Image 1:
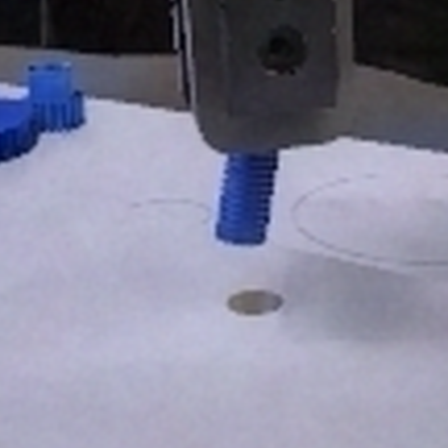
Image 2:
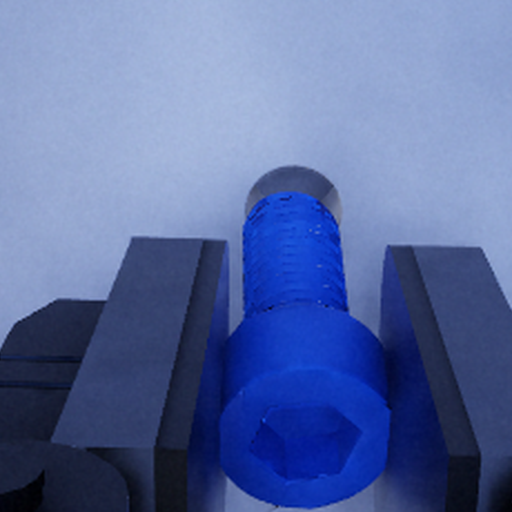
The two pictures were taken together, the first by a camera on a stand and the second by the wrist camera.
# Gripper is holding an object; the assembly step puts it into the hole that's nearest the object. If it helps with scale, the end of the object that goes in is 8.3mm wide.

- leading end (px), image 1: (240, 238)
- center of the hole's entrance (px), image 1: (255, 301)
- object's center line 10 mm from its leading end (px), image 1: (249, 175)
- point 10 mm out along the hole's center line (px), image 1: (253, 243)
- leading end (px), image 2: (291, 232)
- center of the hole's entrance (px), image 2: (293, 212)
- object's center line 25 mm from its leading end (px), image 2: (305, 411)
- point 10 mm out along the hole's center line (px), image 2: (293, 250)
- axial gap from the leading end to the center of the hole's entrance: 11.1 mm
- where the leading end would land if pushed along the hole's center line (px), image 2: (292, 191)
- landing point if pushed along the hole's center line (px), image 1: (242, 303)
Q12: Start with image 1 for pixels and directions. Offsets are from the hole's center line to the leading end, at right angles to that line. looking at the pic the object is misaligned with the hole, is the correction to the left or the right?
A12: to the right
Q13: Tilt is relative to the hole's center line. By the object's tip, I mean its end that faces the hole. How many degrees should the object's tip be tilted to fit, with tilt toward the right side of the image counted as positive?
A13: 10°
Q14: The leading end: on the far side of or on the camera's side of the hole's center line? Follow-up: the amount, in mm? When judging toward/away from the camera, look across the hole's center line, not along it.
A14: camera's side, 0.5 mm
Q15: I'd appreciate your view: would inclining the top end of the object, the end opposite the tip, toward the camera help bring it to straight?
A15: Yes
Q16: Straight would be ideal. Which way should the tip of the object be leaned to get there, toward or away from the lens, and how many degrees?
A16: Away from the lens, 5°
